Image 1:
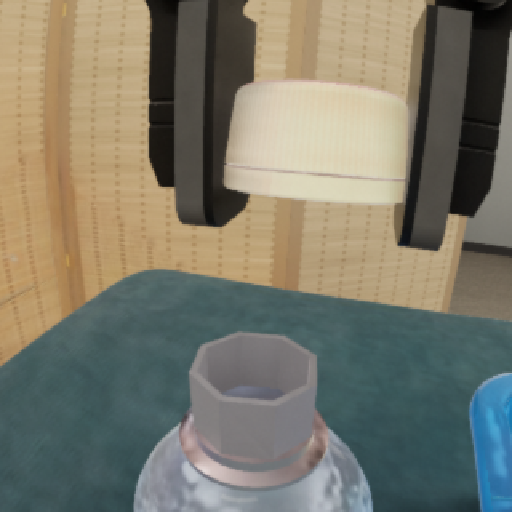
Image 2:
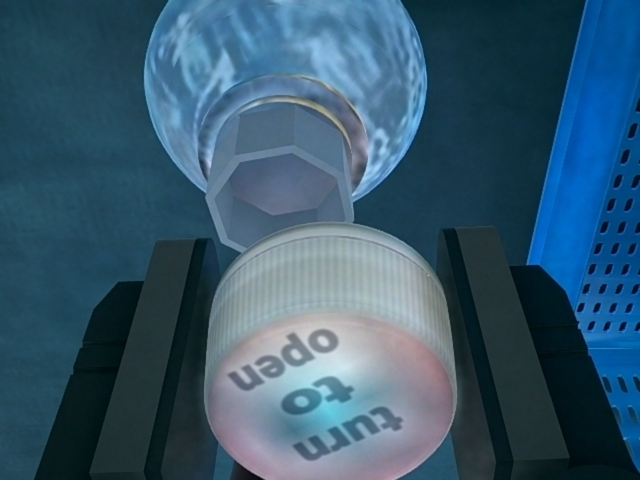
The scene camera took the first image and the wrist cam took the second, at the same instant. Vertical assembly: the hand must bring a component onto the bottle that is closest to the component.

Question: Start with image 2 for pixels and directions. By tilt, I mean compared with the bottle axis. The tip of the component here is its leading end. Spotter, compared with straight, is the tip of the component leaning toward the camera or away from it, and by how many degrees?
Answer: Away from the camera, 6°

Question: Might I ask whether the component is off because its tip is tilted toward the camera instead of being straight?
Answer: No

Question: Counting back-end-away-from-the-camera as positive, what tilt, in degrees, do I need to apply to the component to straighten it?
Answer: 6 degrees

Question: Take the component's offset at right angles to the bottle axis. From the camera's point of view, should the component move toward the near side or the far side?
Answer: Toward the far side.

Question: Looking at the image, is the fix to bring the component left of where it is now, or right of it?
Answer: The fix is to bring it left.
